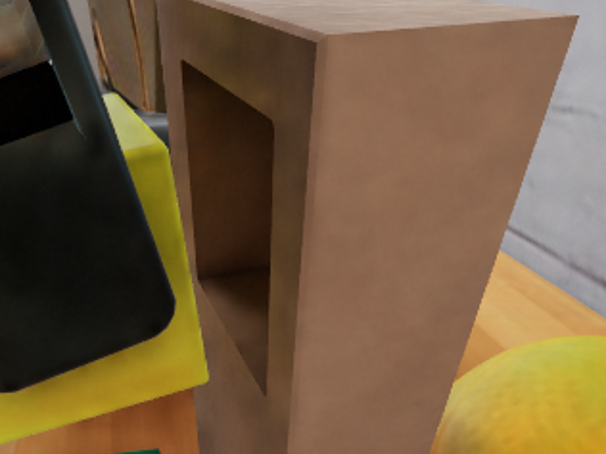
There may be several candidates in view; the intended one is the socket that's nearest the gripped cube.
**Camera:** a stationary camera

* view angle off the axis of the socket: 75°
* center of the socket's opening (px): (222,226)

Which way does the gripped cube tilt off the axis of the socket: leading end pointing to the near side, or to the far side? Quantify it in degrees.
near side, 1°

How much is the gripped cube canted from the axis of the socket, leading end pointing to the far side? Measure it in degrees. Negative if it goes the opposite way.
-1

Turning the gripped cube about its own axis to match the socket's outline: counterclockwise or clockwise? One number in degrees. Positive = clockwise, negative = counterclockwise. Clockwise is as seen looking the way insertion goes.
2
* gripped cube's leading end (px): (163,234)
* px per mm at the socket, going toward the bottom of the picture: 7.8

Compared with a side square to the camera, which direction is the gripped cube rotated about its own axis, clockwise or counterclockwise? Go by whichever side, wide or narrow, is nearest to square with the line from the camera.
clockwise
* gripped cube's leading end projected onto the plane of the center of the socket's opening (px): (222,225)
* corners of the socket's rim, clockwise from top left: (180,57), (275,122), (266,399), (196,279)

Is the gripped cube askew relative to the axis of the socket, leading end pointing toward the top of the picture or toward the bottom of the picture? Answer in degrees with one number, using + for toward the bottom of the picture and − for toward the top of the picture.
-4

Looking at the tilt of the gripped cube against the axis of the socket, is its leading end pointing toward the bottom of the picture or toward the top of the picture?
up
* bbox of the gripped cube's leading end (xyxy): [117, 90, 211, 384]

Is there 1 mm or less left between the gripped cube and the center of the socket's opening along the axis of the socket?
no

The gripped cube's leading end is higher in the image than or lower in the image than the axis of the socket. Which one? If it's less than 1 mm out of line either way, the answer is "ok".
ok
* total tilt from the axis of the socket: 4°
